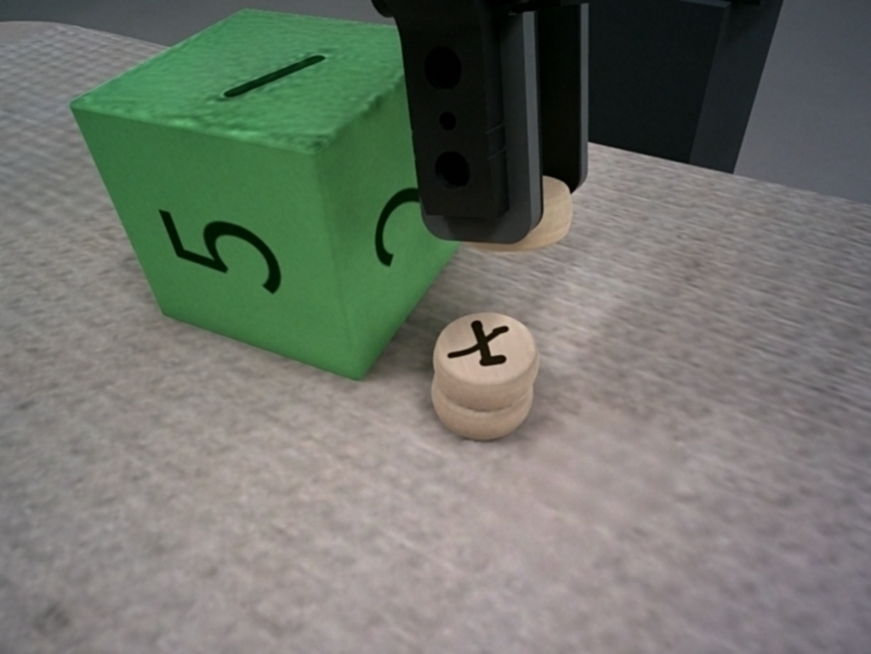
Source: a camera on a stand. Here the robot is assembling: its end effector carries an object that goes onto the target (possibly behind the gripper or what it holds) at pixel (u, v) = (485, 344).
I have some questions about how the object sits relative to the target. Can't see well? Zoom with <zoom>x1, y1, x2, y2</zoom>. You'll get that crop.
<zoom>330, 130, 670, 470</zoom>
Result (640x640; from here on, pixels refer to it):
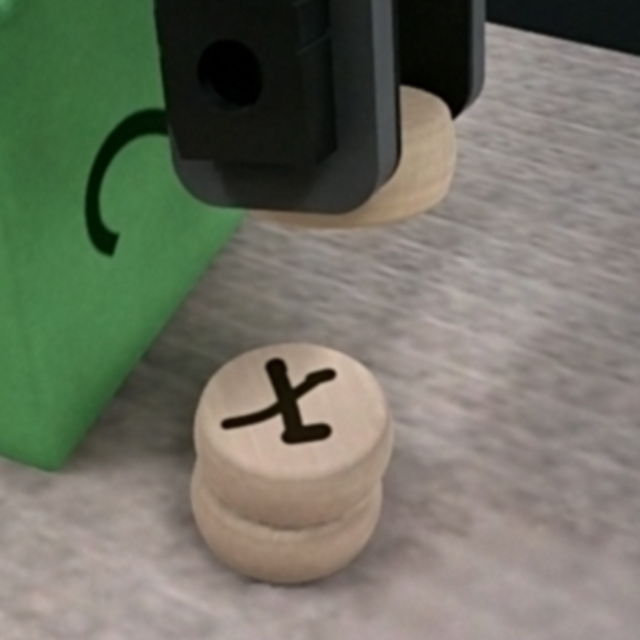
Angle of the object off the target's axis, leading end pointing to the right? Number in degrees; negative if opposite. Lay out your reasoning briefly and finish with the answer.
Leading end at [341, 196]
10 mm back along its center line: [339, 107]
If it were straight, that would be at [343, 118]
The difference has a component of 3.3 px to the left
At about 9.41 px/mm, that's 3.3 / 9.41 = 0.4 mm
Its top leans asin(0.4 / 10) = 2° that way, so its leading end points to the right
Answer: +2
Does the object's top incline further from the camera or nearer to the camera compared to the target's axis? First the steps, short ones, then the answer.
Leading end at [341, 196]
10 mm back along its center line: [339, 107]
If it were straight, that would be at [343, 118]
The difference has a component of 14.8 px further from the camera
At about 5.07 px/mm, that's 14.8 / 5.07 = 2.9 mm
Its top leans asin(2.9 / 10) = 17° that way, so its leading end points nearer to the camera
Answer: further
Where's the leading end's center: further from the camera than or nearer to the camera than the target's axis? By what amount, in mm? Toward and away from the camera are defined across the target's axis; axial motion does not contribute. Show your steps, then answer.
Leading end at [341, 196], target at [293, 402]
Gap along the axis ≈ 26.5 mm
Pushed straight on, it lands at [336, 368]
Its miss has a component of 34.5 px further from the camera
Scale that way ≈ 5.62 px/mm
Offset = 34.5 / 5.62 = 6.1 mm
Answer: 6.1 mm further
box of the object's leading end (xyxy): [235, 164, 448, 233]
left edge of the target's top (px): [197, 401]
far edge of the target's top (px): [295, 338]
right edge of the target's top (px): [389, 404]
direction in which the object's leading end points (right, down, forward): [0.07, 0.89, 0.45]
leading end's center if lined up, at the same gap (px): [292, 229]
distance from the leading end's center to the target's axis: 8.1 mm
